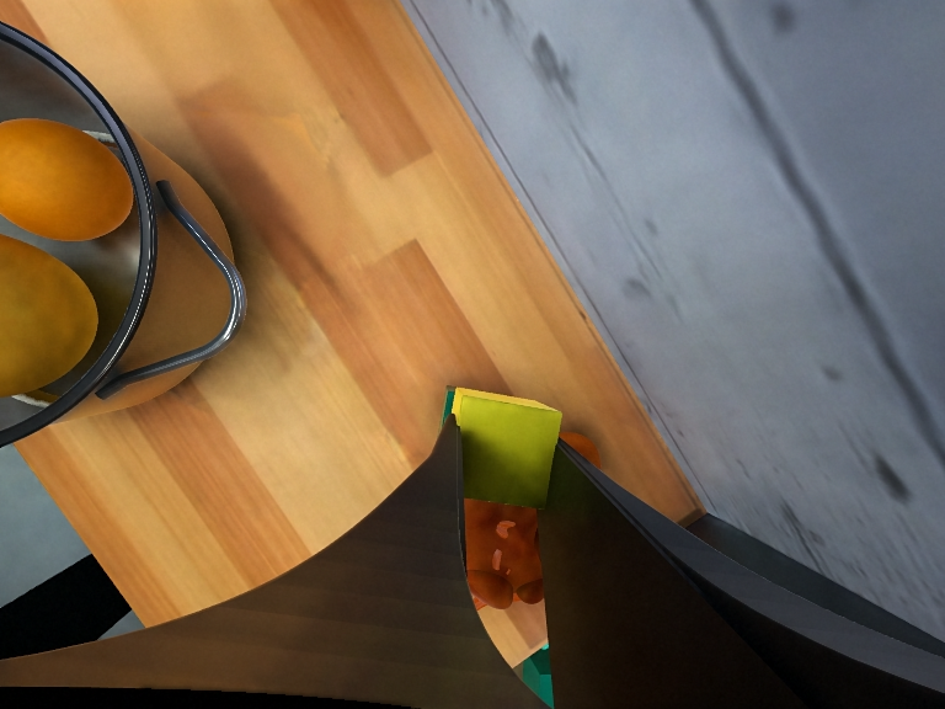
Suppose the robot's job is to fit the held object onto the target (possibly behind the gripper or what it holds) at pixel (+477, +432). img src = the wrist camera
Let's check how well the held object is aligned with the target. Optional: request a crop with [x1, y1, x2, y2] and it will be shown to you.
[420, 330, 580, 490]
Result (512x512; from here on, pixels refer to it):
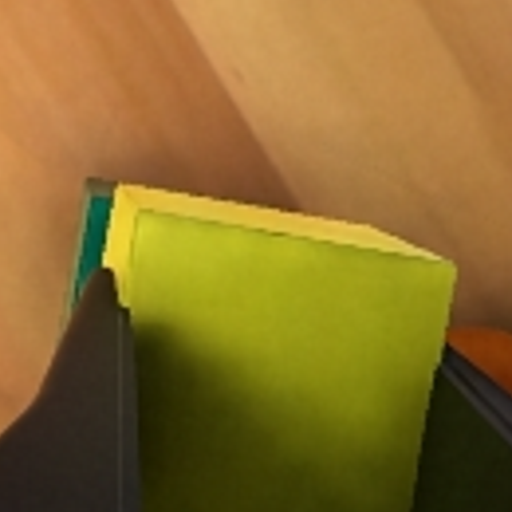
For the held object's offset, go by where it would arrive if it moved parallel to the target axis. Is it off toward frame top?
Yes
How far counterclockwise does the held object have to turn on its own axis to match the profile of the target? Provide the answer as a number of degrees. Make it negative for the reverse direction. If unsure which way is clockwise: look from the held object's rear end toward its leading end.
1
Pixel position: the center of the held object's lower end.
(223, 330)
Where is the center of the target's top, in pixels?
(185, 328)
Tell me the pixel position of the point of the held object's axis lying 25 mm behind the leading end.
(264, 384)
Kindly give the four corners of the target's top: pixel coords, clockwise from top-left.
(90, 194), (318, 231), (279, 460), (50, 427)
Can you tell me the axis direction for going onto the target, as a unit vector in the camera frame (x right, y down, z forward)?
[-0.10, -0.01, 1.00]
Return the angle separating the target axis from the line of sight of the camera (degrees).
13°
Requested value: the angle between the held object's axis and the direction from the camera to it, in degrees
14°
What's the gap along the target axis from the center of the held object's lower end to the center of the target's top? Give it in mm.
Unclear from nearly end-on: about 14 to 31 mm. A look from the side would help.
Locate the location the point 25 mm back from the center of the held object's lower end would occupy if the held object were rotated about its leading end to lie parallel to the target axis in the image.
(261, 387)
